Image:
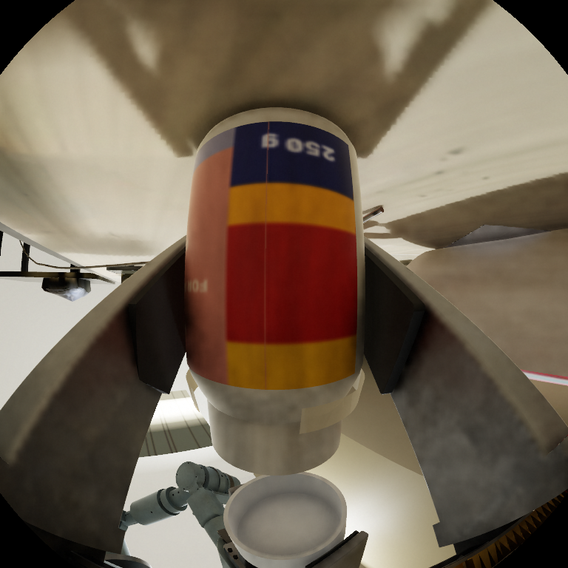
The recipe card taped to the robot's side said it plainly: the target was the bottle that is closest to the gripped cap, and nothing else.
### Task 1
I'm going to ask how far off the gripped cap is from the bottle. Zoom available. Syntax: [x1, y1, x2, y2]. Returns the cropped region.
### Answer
[190, 328, 430, 568]
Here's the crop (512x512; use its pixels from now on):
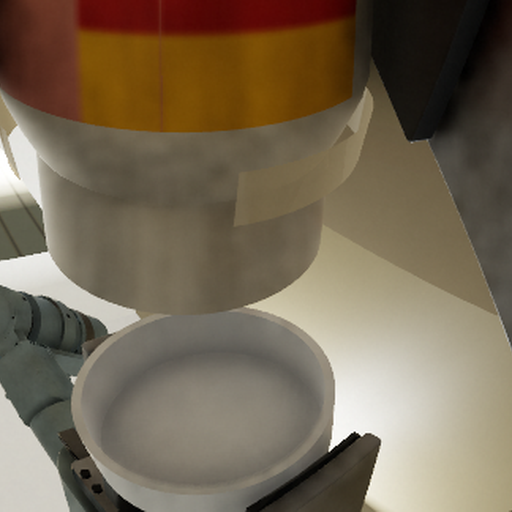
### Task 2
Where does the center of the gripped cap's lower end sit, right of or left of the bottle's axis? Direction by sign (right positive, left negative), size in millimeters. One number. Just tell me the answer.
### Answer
3
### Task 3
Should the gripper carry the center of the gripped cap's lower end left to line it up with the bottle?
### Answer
Yes
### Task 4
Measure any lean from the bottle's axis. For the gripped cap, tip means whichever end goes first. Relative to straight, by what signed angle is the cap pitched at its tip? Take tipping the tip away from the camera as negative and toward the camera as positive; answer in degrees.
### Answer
+5°
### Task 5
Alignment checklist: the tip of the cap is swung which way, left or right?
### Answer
left
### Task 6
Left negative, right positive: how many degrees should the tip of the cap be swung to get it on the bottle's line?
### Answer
7°
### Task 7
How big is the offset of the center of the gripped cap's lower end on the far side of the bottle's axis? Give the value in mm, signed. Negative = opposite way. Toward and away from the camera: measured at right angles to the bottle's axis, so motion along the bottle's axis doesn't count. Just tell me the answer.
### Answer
-4
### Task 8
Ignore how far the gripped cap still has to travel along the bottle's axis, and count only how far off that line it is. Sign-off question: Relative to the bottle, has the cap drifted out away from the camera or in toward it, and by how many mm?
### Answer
In toward the camera, 4 mm
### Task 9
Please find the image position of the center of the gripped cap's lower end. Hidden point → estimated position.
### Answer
(201, 388)
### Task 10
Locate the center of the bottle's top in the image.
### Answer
(183, 228)
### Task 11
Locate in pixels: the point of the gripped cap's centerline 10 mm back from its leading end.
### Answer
(206, 411)
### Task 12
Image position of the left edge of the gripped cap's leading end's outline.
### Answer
(72, 389)
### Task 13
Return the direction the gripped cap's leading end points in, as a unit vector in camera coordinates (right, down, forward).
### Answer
[-0.11, -0.99, -0.04]
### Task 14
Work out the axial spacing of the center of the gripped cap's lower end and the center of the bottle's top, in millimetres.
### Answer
40
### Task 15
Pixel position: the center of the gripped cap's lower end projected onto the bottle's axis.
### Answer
(186, 374)
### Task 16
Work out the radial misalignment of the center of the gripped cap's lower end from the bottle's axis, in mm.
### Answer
5
